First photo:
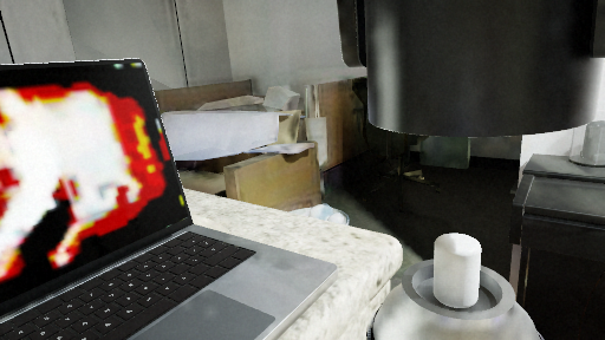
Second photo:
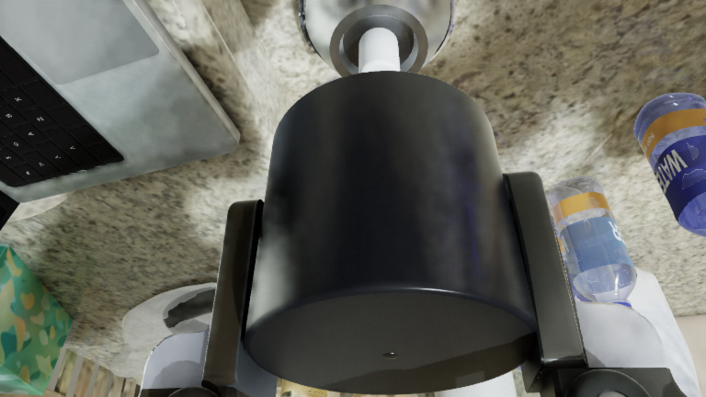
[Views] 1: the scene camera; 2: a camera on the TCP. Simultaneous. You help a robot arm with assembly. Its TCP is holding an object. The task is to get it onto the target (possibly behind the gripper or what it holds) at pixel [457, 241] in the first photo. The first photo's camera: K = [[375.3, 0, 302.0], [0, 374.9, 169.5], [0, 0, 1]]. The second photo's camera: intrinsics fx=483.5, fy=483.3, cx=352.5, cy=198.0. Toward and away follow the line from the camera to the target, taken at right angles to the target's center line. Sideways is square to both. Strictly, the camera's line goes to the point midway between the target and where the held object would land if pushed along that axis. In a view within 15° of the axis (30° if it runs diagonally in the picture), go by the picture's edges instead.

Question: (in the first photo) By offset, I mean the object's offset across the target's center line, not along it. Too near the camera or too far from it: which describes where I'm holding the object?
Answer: Too far from it.
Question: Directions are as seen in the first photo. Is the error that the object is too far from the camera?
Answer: Yes
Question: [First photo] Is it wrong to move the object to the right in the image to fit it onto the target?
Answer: Yes
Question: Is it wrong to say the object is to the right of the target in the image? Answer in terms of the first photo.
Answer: No
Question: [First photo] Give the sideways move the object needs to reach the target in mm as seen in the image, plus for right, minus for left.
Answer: -1.7 mm
